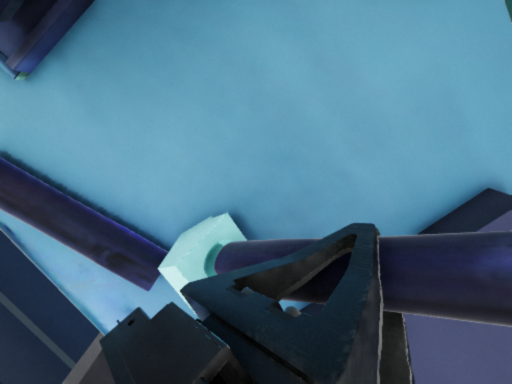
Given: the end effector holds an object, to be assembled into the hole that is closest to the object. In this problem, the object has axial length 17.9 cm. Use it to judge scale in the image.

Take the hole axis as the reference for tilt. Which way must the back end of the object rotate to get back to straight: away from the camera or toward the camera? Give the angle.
Toward the camera, 5°
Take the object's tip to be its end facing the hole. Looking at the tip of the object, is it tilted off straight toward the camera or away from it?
Toward
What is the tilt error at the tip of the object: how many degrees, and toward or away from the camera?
5° toward the camera
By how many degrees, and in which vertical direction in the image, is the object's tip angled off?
6° up
